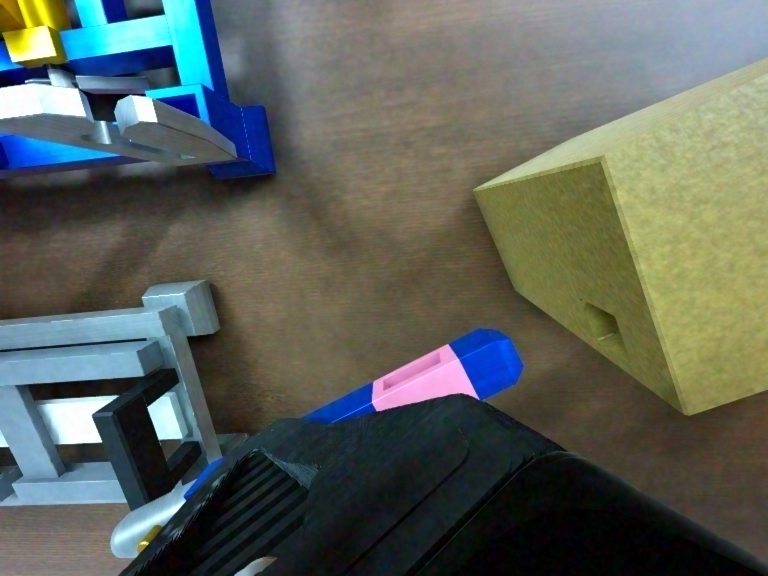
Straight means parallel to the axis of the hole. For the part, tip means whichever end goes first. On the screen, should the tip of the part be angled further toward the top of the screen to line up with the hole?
No

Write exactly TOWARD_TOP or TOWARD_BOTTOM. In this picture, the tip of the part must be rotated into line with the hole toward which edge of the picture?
TOWARD_BOTTOM

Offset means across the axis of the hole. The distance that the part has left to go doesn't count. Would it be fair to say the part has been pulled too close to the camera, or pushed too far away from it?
pulled

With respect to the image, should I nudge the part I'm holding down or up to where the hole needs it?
down

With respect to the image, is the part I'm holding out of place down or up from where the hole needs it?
up

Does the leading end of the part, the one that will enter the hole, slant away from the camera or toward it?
away

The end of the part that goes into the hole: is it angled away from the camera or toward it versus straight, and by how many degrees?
Away from the camera, 6°

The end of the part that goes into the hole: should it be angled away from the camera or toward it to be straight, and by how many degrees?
Toward the camera, 6°
